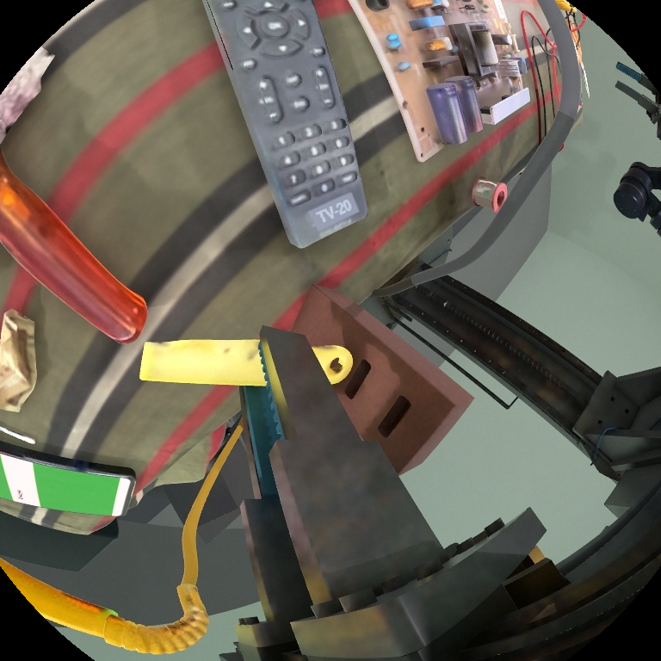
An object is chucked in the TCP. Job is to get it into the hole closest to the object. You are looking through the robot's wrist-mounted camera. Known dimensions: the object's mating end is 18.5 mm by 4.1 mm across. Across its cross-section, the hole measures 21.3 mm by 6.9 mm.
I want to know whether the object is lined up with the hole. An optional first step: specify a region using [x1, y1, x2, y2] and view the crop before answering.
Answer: [190, 230, 400, 440]
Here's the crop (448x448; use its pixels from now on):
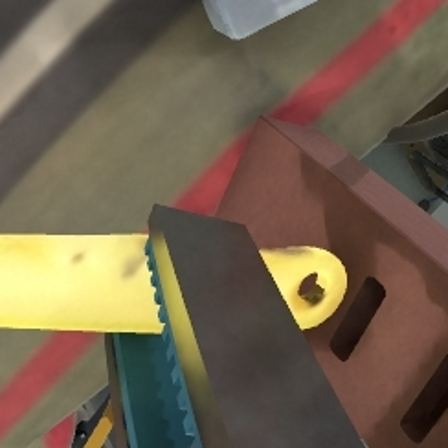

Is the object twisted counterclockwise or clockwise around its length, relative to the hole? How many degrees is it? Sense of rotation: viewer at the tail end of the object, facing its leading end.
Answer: counterclockwise, 9 degrees

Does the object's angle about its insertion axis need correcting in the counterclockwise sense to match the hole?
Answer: No.

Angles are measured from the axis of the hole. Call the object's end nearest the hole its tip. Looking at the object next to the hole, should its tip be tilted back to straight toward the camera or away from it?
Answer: Its tip should be tilted back away from the camera.

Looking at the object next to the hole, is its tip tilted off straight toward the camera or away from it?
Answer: Its tip is tilted off toward the camera.

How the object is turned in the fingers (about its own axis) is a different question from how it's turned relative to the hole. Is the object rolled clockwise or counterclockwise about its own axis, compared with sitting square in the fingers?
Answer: counterclockwise
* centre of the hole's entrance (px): (356, 320)
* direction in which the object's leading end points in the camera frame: [0.78, 0.08, 0.62]
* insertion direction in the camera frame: [0.73, 0.10, 0.68]
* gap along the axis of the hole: 4.9 mm
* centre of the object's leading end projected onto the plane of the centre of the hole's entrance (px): (355, 290)
